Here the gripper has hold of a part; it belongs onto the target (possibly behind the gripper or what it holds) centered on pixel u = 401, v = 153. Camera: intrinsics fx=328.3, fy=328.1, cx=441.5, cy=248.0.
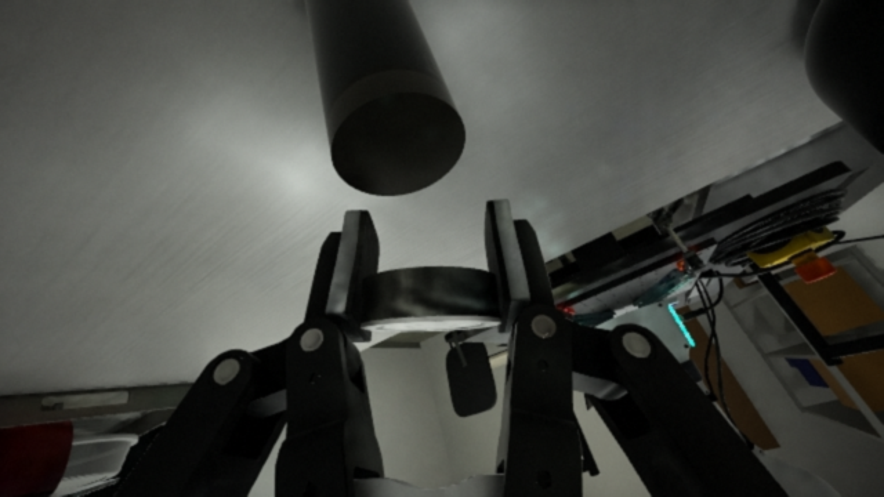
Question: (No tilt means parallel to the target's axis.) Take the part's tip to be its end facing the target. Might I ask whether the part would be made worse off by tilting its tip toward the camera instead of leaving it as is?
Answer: Yes
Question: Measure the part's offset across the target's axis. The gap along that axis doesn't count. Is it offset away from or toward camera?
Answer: Away
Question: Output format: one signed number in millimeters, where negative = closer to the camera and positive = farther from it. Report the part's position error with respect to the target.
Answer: 18.3
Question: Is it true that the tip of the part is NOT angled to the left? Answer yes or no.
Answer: yes
